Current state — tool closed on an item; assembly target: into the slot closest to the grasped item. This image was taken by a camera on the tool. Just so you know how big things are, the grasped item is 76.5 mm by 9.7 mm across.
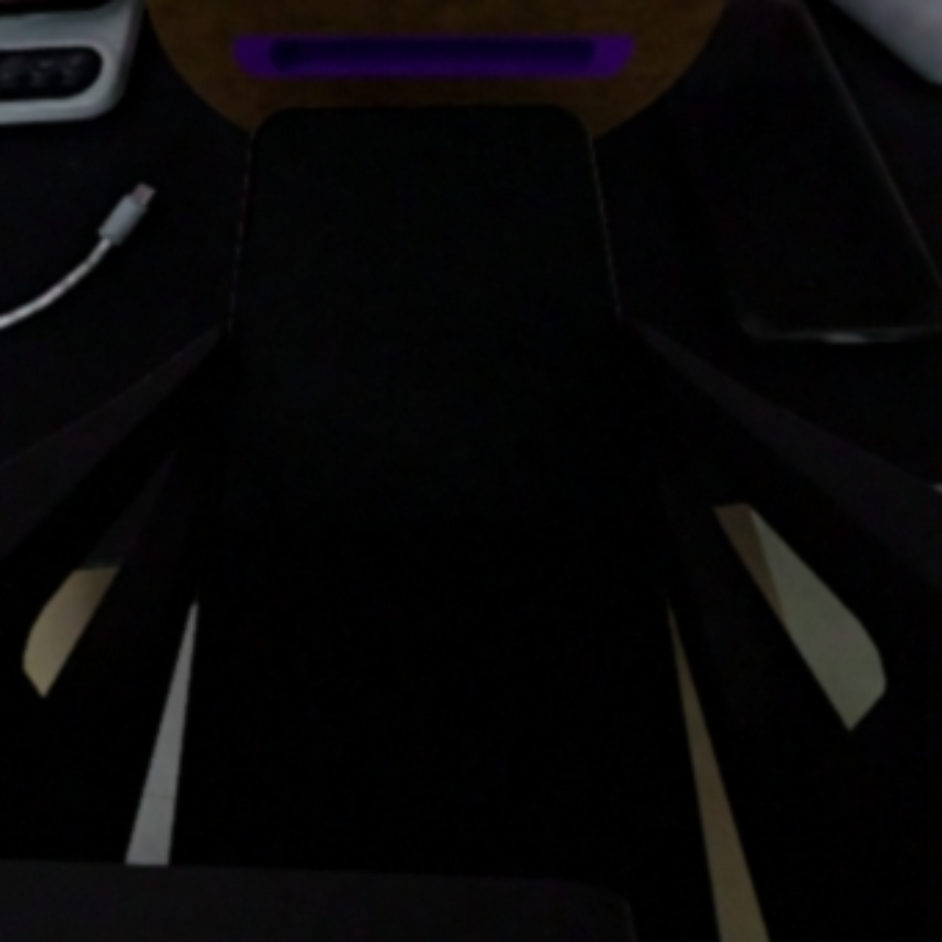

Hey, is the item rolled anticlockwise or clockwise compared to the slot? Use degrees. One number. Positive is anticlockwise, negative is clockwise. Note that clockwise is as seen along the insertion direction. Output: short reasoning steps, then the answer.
Across its leading end, its midline runs from [275, 112] to [562, 108]
Matched to the slot, that would run from [275, 112] to [562, 108]
So it's rolled about 0°
So: 0
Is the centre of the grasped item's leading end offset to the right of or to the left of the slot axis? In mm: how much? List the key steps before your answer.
Leading end at [418, 110], slot at [430, 57]
Gap along the axis ≈ 15.2 mm
Pushed straight in, it lands at [417, 59]
Its miss has a component of 12.1 px to the left
Scale that way ≈ 4.07 px/mm
Offset = 12.1 / 4.07 = 3.0 mm
So: Left, 3.0 mm
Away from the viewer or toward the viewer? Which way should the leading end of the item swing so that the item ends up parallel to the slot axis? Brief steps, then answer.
If it were straight, the item would be seen about 56° from end-on
It's seen about 61° from end-on
Its rear end leans 61 - 56 = 5° away from the viewer, so its leading end points toward the viewer
So: Away
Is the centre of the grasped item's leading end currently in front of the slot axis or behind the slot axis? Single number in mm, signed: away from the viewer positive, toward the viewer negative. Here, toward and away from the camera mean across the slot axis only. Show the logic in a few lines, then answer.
Leading end at [418, 110], slot at [430, 57]
Gap along the axis ≈ 15.2 mm
Pushed straight in, it lands at [417, 59]
Its miss has a component of 1.4 px away from the viewer
Scale that way ≈ 2.64 px/mm
Offset = 1.4 / 2.64 = 0.5 mm
So: +0.5
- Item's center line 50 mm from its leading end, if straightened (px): [419, 329]
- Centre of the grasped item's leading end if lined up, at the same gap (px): [431, 108]
